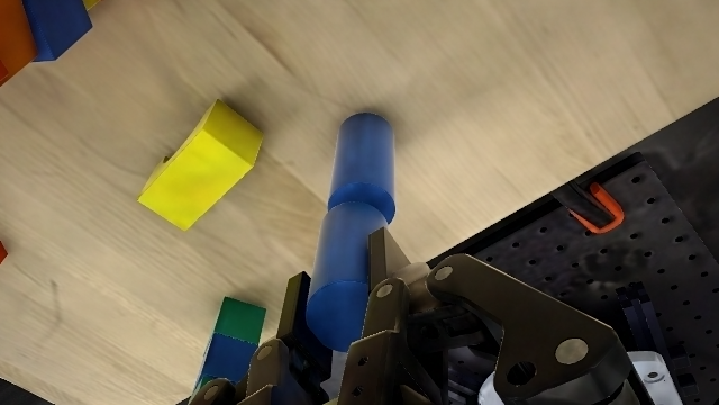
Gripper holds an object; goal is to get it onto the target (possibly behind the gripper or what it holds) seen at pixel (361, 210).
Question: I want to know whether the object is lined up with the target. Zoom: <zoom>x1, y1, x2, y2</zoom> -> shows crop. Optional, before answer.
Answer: <zoom>250, 110, 510, 370</zoom>
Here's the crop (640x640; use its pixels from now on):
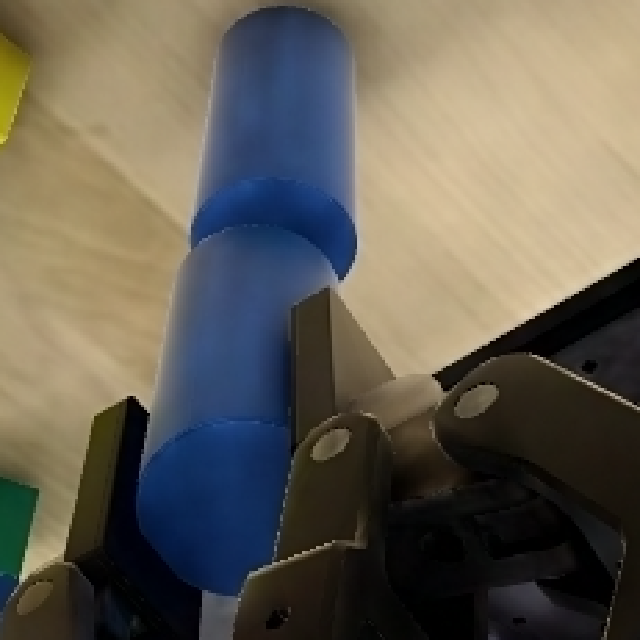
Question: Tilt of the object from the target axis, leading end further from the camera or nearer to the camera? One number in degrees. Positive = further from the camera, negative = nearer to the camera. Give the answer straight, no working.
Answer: +14
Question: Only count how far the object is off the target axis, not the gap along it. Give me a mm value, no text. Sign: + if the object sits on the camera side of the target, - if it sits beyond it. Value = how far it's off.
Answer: -5
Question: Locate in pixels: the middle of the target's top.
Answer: [273, 245]
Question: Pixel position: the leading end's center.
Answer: [256, 300]
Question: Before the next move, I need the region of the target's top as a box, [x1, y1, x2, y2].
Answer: [189, 178, 358, 308]
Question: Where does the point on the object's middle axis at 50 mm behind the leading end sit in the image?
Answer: [247, 470]
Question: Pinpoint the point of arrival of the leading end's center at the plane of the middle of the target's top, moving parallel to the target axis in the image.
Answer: [258, 267]
